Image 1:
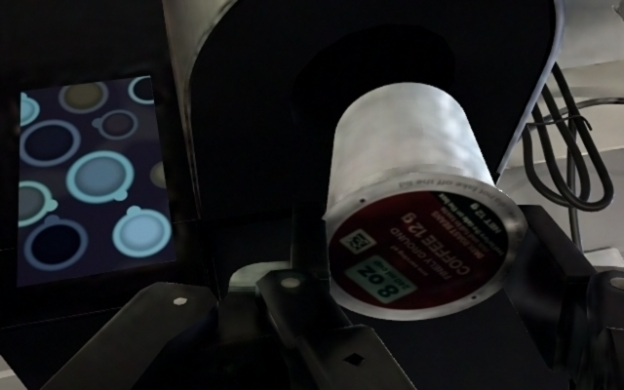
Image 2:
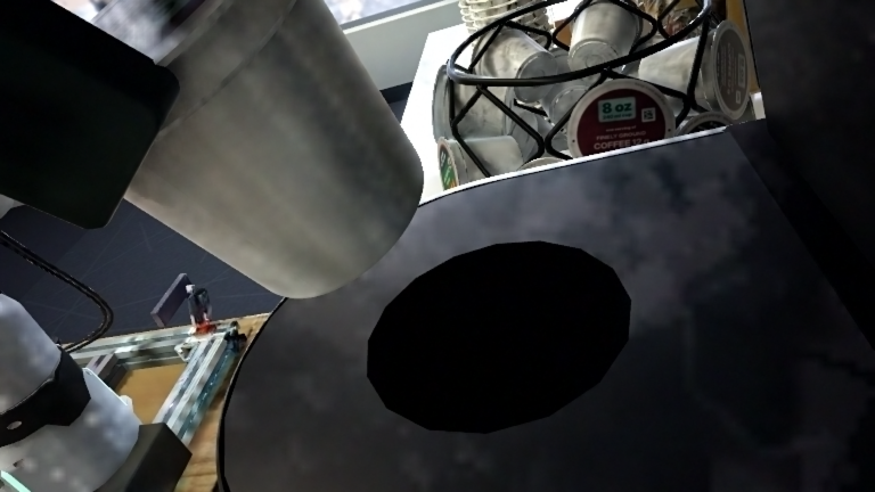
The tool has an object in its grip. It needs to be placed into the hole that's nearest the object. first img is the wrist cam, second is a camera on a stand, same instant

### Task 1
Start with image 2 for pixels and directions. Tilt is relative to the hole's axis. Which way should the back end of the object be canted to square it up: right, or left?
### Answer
It should be canted right.
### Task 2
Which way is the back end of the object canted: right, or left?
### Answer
It's canted left.
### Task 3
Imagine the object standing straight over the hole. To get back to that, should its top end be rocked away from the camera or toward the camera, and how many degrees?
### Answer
Away from the camera, 9 degrees.
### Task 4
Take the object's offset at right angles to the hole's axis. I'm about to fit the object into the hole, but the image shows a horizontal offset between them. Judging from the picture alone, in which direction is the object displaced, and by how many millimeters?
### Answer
Left, 19.5 mm.
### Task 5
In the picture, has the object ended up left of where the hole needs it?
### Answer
Yes
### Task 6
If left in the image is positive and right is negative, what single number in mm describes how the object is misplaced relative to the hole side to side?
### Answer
+19.5 mm
